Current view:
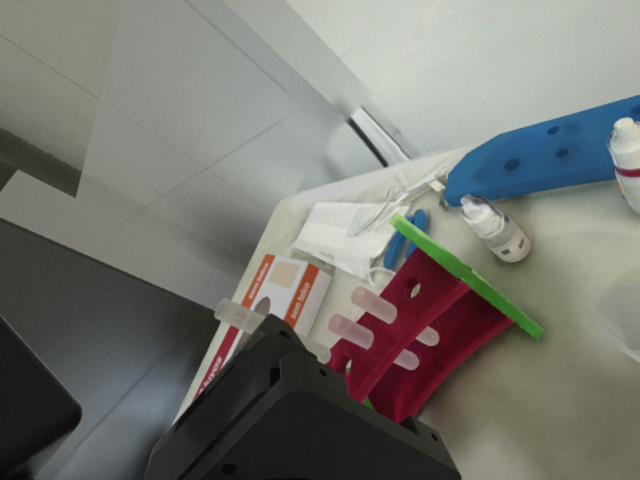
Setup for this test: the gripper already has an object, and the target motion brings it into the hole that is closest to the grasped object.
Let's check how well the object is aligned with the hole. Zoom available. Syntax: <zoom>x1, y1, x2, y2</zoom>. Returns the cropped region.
<zoom>260, 320, 360, 420</zoom>
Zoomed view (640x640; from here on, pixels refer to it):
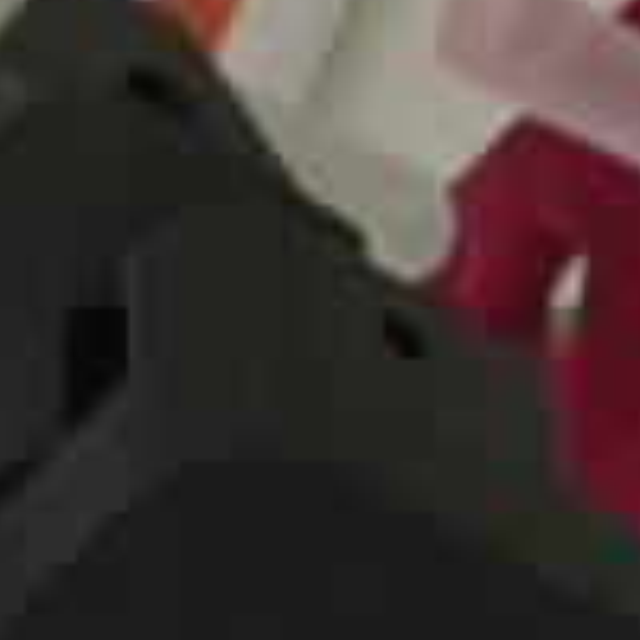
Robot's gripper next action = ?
Shift the object 3.1 mm toward the viewer. Then slide it straight in.
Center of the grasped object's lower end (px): (438, 241)
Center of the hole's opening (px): (531, 283)
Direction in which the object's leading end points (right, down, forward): [0.72, 0.49, 0.48]
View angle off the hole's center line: 47°
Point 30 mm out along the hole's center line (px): (299, 181)
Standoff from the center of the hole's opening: 10.0 mm
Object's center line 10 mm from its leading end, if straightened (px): (361, 207)
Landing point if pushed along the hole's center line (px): (511, 273)
